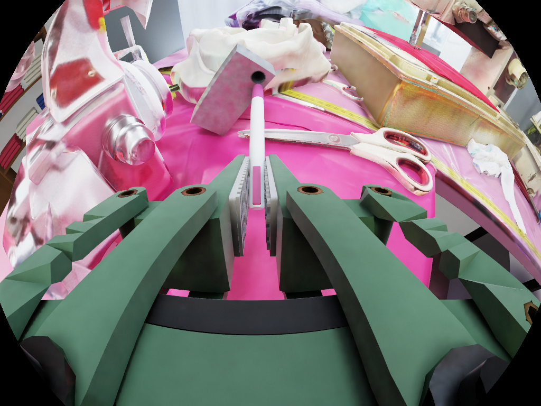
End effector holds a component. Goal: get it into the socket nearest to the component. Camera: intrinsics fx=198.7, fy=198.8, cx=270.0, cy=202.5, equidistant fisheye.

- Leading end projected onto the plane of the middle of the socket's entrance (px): (257, 85)

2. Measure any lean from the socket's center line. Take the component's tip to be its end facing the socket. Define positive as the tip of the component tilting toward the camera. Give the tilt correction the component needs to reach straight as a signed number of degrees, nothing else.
-14

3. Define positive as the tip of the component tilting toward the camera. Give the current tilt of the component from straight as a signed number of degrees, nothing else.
14
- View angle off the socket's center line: 25 deg
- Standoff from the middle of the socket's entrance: 0.0006 m

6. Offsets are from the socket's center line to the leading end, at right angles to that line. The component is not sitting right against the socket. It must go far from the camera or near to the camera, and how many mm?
Near to the camera, by 7.1 mm.

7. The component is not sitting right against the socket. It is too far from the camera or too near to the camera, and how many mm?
Too far from the camera, by 7.1 mm.
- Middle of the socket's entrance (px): (258, 77)
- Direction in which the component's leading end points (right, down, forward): [-0.02, -0.96, 0.26]
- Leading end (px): (257, 85)
